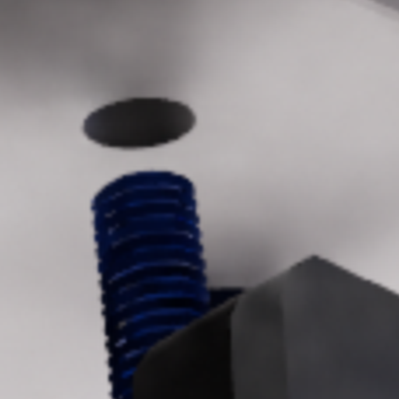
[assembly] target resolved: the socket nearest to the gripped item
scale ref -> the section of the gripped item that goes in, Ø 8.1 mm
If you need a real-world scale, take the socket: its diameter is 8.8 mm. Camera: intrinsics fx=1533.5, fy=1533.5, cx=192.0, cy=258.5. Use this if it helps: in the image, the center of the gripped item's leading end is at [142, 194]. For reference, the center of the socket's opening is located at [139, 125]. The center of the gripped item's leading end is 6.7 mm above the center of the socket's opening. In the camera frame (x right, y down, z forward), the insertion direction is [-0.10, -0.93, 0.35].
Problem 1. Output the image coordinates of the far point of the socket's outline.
[141, 149]
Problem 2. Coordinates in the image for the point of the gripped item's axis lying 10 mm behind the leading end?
[156, 311]
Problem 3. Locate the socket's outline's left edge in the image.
[83, 130]
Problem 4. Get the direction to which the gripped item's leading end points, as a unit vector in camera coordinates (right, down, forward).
[-0.12, -0.89, 0.44]
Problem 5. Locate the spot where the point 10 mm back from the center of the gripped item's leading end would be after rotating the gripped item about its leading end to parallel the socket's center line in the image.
[154, 316]
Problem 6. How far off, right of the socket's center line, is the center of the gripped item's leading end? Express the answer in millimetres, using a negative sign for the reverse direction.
0
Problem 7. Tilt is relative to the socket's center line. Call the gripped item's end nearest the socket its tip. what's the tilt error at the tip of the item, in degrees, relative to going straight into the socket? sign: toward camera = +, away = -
-5°
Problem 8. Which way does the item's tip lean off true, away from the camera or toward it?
Away
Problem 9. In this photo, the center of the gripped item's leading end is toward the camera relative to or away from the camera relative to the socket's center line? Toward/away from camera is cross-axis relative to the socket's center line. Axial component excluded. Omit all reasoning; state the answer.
toward
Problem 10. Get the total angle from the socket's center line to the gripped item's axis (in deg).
5 degrees
